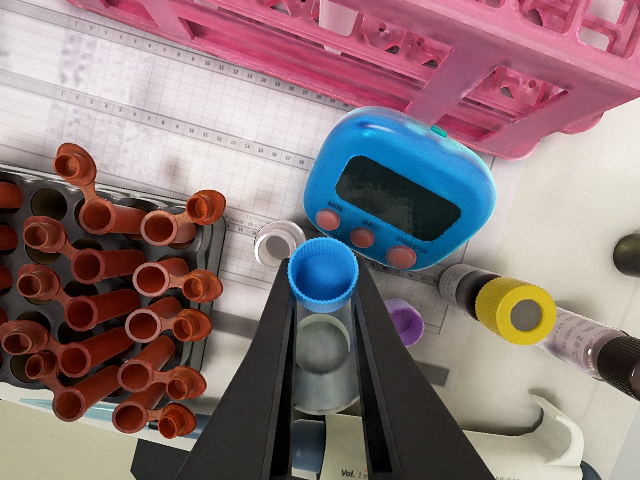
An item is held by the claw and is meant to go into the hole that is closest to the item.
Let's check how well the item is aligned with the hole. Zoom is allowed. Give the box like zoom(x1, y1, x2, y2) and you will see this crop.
zoom(230, 220, 450, 440)
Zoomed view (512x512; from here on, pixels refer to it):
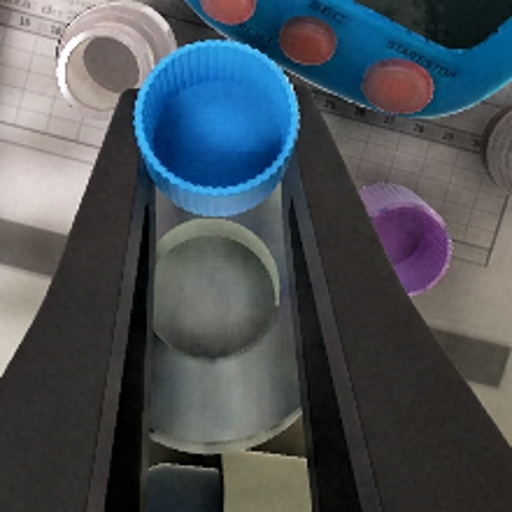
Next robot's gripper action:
Tilt the item's tail end 12° away from the viewer, pivoting on its leading end. Shift the item 1.2 mm to the left and 11.0 mm toward the viewer. Then slide it straight in.
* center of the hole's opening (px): (209, 284)
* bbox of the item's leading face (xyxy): [144, 78, 289, 218]
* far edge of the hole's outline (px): (209, 217)
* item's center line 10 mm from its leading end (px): (216, 123)
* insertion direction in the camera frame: [0.01, 0.60, 0.80]
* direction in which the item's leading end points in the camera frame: [0.01, 0.42, 0.91]
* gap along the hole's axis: 29.3 mm
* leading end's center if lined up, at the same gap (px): (208, 217)
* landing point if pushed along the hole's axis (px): (216, 222)
